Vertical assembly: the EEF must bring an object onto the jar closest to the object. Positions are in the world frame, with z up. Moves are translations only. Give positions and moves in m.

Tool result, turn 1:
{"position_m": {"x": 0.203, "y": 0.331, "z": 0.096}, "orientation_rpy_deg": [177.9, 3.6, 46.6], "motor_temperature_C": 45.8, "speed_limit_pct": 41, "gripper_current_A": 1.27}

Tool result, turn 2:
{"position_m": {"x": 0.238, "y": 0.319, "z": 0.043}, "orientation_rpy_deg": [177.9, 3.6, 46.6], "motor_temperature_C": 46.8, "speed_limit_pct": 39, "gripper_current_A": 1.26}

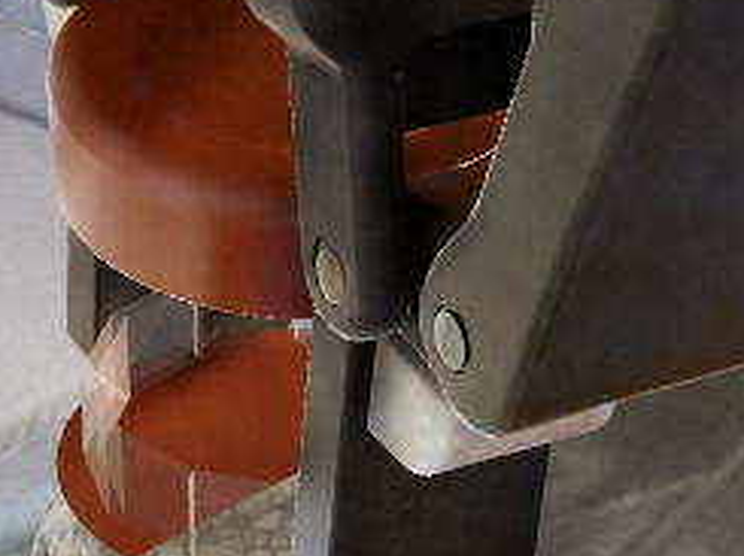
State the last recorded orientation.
[177.9, 3.6, 46.6]

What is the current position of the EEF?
{"x": 0.238, "y": 0.319, "z": 0.043}

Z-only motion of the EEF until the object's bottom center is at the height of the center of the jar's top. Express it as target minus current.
{"x": 0.000, "y": 0.000, "z": -0.020}
